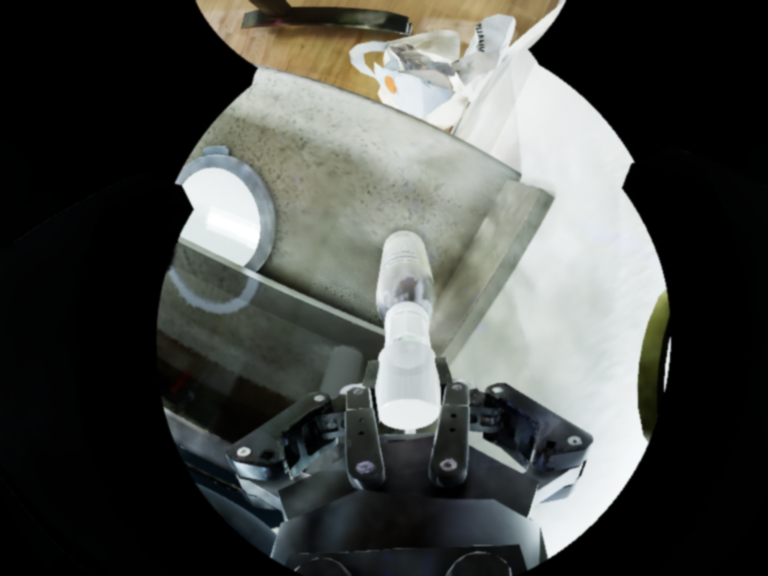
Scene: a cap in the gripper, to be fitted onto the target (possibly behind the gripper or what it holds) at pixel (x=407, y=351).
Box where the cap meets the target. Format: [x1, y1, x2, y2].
[340, 300, 480, 440]
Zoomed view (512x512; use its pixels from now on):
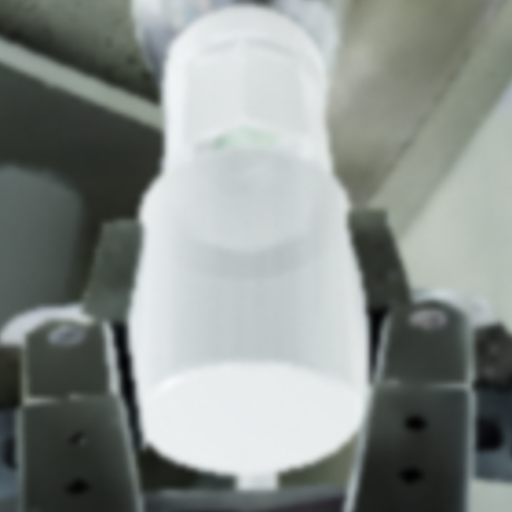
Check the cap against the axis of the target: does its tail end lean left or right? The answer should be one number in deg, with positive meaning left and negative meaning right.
-0.3
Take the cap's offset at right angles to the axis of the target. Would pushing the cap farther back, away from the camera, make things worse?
Yes
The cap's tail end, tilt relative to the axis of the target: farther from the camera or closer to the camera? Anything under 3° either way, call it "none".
Farther
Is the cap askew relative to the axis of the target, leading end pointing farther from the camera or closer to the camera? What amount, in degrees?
Closer, 9.8°
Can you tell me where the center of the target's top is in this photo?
(247, 189)
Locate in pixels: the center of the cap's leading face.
(245, 219)
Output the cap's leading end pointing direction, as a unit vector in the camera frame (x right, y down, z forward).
[0.03, -0.57, 0.82]
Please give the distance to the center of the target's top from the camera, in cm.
19.4 cm
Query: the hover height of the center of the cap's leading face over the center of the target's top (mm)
6.6 mm
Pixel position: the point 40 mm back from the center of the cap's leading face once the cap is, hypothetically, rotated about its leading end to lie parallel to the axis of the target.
(248, 391)
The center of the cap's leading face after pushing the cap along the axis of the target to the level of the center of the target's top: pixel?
(244, 196)
